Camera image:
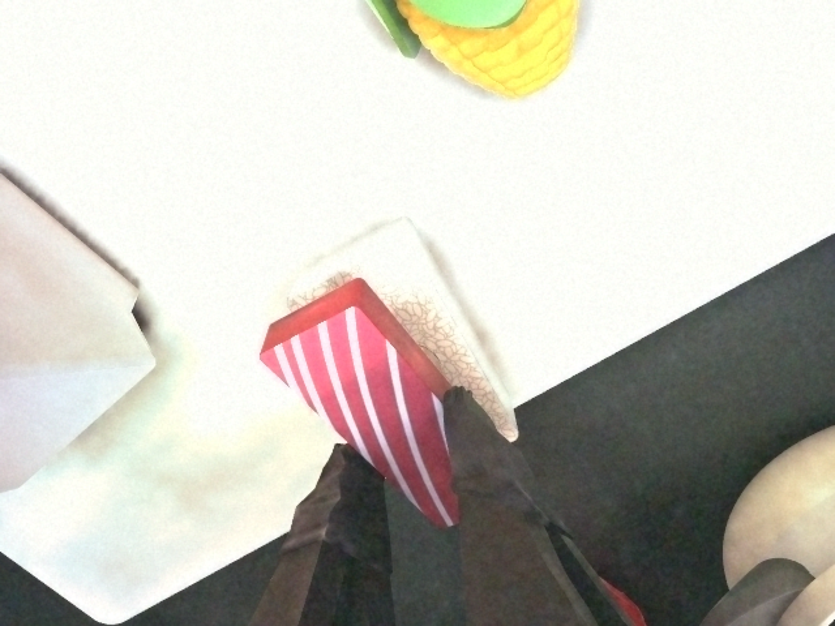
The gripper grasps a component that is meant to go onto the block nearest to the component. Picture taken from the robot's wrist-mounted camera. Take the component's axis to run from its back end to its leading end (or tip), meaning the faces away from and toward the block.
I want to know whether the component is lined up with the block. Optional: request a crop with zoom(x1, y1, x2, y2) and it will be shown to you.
zoom(170, 106, 690, 626)
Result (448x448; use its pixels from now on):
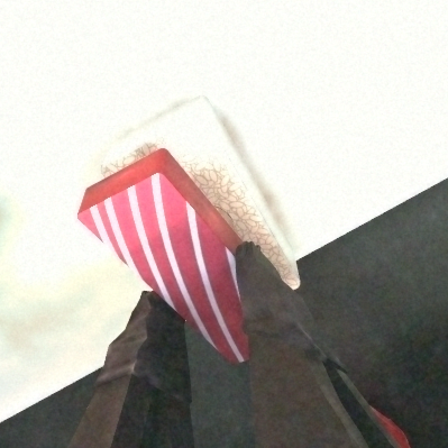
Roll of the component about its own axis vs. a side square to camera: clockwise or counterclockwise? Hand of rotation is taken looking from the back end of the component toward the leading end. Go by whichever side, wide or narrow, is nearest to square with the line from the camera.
Counterclockwise
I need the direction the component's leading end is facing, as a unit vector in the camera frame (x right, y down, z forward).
[0.01, -0.61, 0.79]
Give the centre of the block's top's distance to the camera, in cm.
16.1 cm
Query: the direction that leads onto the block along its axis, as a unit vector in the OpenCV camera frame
[0.03, -0.44, 0.90]
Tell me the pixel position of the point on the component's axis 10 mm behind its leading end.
(203,282)
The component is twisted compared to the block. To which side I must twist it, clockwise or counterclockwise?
Clockwise
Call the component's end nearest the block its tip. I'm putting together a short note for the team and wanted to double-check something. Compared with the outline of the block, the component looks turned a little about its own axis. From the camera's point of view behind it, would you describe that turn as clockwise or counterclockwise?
Counterclockwise
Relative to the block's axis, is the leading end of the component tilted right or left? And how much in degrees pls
2° left
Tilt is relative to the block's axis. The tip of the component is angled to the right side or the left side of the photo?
It is angled to the left side.
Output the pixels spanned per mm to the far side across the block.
2.7
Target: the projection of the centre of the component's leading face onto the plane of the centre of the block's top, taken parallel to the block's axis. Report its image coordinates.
(205,231)
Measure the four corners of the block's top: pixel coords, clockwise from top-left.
(95,168), (201,112), (304,287), (208,326)
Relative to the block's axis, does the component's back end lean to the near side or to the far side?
Far side
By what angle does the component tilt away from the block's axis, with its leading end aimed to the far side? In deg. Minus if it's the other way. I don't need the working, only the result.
-12
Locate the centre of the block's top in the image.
(205,231)
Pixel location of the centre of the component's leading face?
(203,256)
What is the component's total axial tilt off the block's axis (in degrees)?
12
